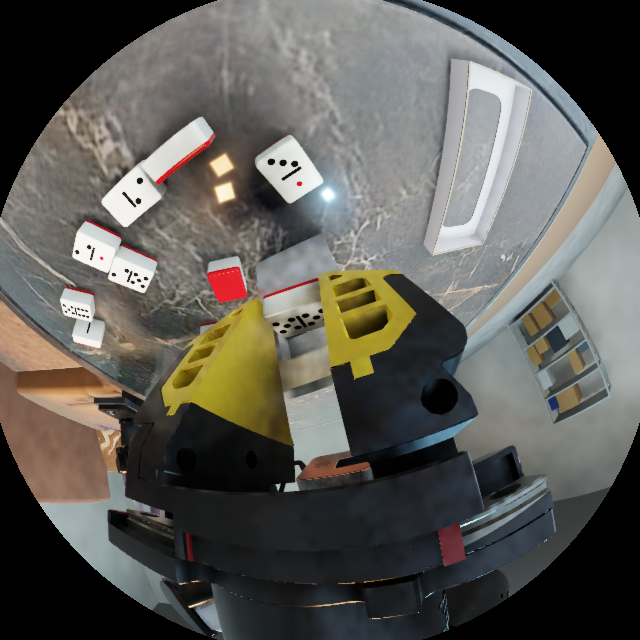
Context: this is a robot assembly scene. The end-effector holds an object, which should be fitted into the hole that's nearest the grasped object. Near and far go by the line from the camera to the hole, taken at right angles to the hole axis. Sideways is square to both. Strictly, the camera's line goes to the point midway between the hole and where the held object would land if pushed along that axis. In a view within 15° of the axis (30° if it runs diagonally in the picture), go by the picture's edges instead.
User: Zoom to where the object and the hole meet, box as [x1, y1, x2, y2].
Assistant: [250, 270, 400, 420]
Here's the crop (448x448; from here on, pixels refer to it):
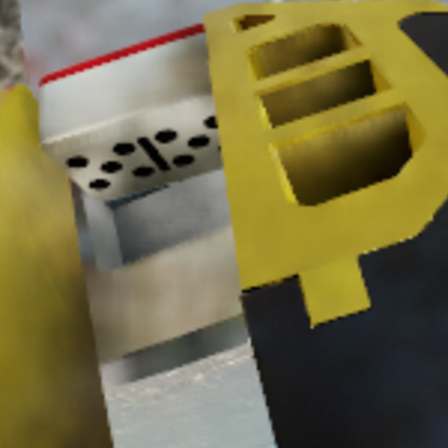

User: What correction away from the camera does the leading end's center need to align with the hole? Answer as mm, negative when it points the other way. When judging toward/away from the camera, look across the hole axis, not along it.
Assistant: -6.4

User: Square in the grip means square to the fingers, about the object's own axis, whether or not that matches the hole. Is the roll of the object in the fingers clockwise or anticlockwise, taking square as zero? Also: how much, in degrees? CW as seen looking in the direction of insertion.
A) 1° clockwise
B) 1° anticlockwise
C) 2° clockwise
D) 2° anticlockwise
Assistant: C

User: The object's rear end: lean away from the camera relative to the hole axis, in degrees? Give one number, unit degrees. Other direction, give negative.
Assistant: +1

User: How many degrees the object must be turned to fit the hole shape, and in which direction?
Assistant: 7° counterclockwise

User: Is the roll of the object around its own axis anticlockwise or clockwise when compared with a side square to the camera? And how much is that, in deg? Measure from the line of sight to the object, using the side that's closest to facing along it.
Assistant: 23° clockwise
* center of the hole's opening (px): (178, 191)
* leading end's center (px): (173, 150)
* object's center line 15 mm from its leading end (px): (140, 105)
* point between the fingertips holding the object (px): (127, 77)
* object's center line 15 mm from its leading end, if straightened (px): (138, 107)
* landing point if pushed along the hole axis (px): (174, 152)
